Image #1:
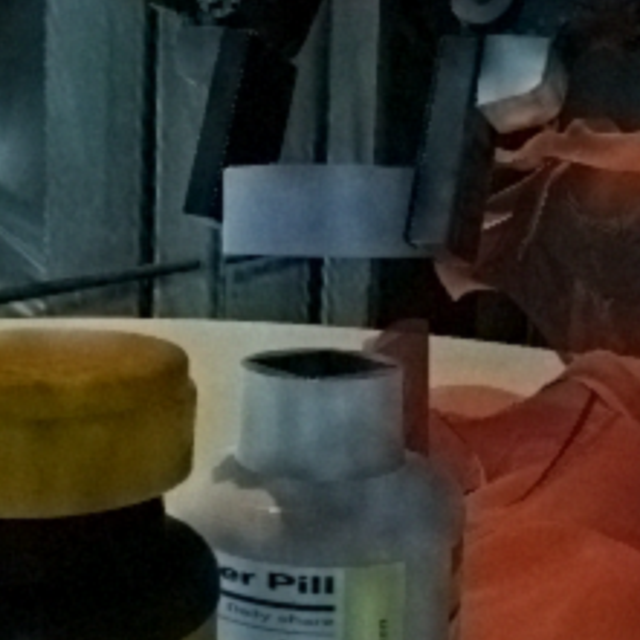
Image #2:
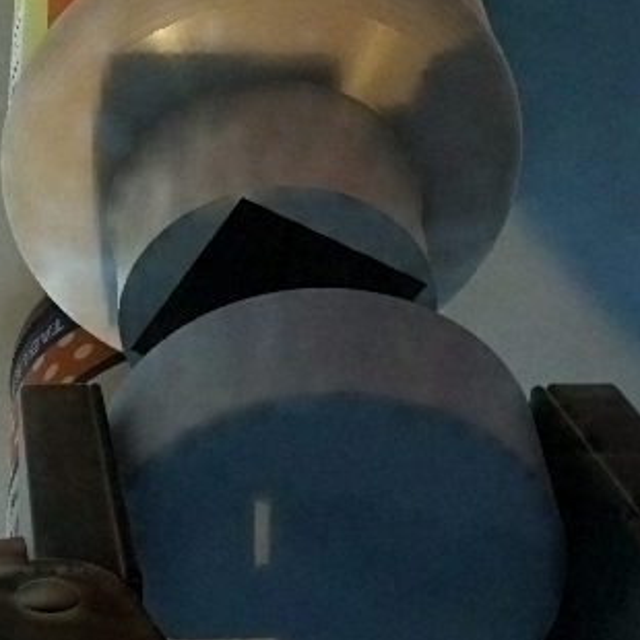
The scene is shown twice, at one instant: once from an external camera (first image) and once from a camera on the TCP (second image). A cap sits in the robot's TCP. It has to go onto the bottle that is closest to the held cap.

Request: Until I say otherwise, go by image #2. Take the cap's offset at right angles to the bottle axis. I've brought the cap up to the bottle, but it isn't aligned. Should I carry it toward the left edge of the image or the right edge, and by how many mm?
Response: The left edge, 1.5 mm
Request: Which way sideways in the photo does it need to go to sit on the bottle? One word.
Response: left
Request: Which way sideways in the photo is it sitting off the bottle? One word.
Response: right
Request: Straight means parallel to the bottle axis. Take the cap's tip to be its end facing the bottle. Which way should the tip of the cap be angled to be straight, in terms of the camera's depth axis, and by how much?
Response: Toward the camera, 4°
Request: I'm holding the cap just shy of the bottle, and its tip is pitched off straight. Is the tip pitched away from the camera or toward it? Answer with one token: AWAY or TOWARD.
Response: AWAY
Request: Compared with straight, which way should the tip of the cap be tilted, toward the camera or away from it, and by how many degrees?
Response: Toward the camera, 4°
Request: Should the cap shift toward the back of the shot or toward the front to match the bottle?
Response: Toward the front
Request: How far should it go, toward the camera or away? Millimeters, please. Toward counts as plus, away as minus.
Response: +1.8 mm
